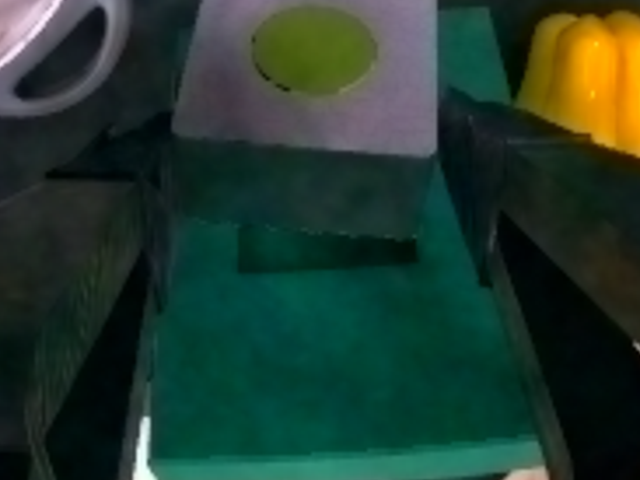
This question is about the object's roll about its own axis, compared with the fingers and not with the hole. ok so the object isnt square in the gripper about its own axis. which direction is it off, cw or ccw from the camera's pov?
cw

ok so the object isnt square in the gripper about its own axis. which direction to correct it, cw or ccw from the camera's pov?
ccw

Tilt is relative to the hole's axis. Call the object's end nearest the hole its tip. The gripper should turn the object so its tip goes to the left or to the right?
So the tip goes to the right.

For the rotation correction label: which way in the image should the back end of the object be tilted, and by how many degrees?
Left, 4°

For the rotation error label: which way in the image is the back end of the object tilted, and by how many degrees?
Right, 4°

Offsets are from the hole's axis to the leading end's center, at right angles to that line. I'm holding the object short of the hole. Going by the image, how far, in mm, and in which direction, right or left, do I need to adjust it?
2 mm, right

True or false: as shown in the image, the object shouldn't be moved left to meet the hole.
True

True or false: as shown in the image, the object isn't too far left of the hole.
False

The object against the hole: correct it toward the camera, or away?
away

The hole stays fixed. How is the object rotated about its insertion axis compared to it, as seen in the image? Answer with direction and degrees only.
clockwise 8 degrees

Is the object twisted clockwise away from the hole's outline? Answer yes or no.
Yes
